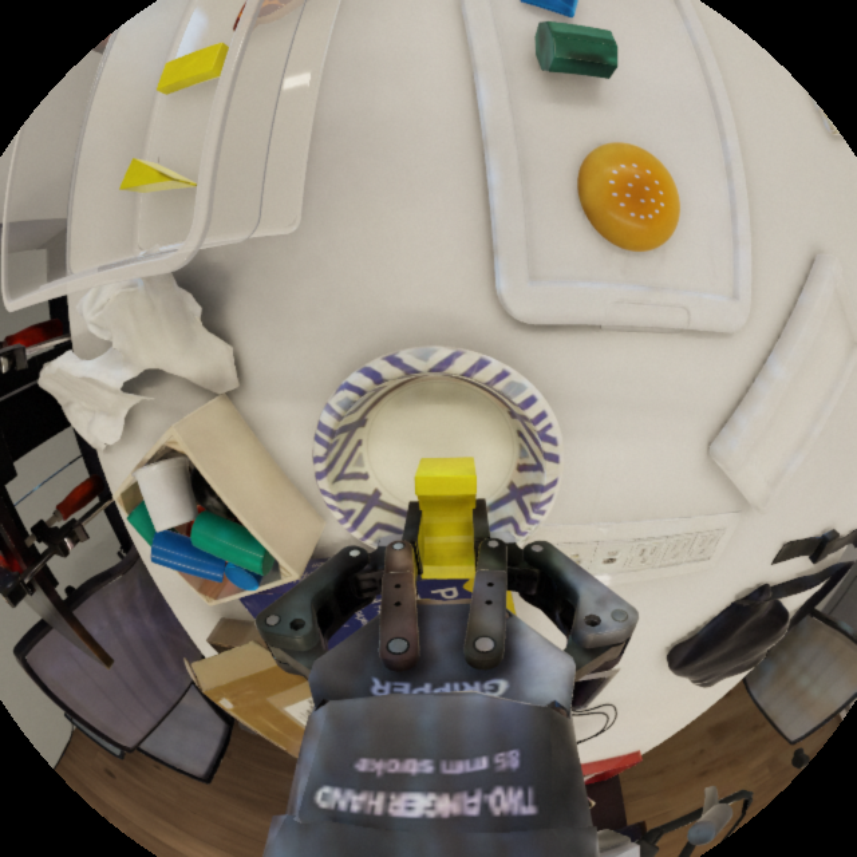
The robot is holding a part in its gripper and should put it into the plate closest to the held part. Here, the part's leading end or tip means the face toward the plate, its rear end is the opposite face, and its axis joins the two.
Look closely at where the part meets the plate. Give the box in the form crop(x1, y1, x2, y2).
crop(230, 330, 630, 730)
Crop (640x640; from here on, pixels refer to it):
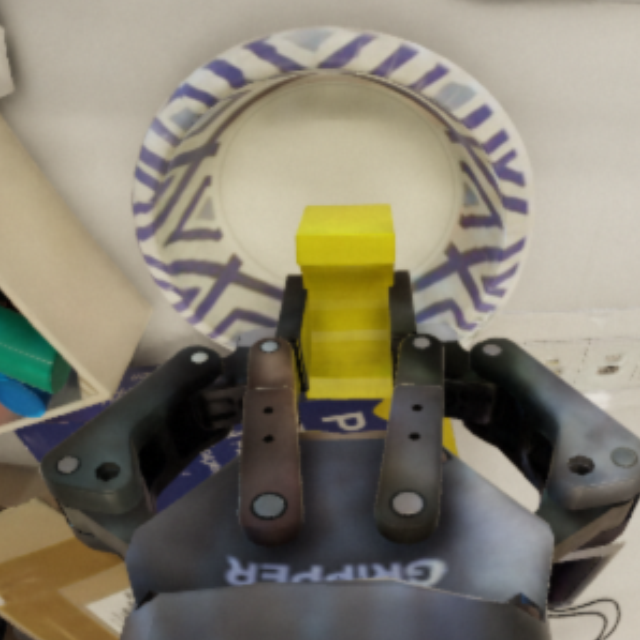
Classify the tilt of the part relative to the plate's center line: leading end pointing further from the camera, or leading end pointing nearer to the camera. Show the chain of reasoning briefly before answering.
Leading end at (350, 283)
20 mm back along its center line: (348, 310)
If it were straight, that would be at (349, 319)
The difference has a component of 8.5 px nearer to the camera
At about 2.35 px/mm, that's 8.5 / 2.35 = 3.6 mm
Its rear end leans asin(3.6 / 20) = 10° that way, so its leading end points further from the camera
Answer: Further
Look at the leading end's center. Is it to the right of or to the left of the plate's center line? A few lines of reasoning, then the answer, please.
Leading end at (350, 283), plate at (330, 242)
Gap along the axis ≈ 10.5 mm
Pushed straight in, it lands at (350, 266)
Its miss has a component of 21.2 px to the right
Scale that way ≈ 2.74 px/mm
Offset = 21.2 / 2.74 = 7.7 mm
Answer: Right
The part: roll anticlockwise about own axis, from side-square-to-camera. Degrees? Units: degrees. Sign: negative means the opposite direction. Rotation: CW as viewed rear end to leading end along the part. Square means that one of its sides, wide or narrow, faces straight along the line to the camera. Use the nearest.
5
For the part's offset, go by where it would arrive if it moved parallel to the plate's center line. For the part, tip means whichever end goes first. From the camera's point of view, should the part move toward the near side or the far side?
Toward the near side.
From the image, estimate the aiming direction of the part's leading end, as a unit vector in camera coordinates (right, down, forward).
[0.08, -0.23, 0.97]
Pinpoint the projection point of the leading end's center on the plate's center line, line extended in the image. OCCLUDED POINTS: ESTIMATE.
(329, 258)
